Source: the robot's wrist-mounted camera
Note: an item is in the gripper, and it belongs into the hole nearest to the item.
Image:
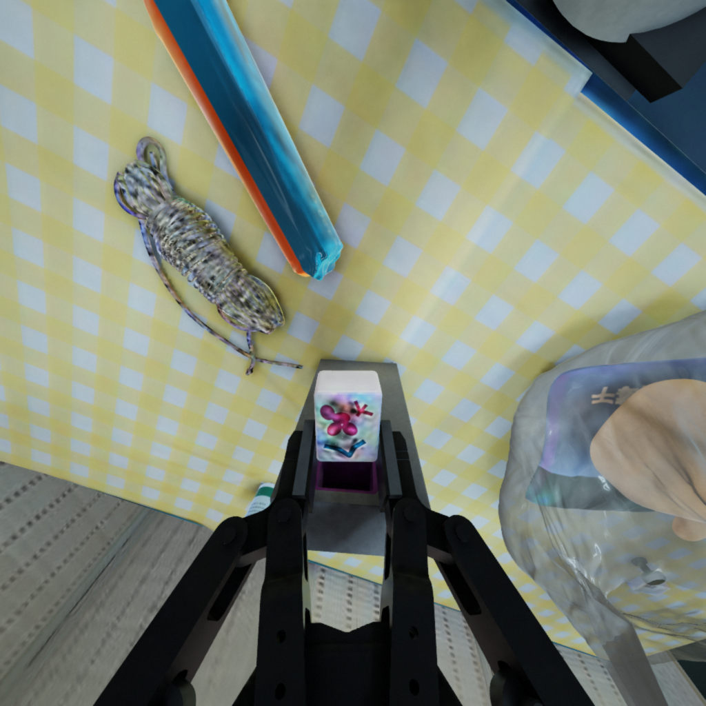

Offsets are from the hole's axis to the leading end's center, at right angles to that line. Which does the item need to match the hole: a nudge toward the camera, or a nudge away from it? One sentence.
It needs a nudge away from the camera.
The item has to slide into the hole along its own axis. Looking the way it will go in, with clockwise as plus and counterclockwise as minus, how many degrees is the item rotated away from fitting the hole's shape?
-4°
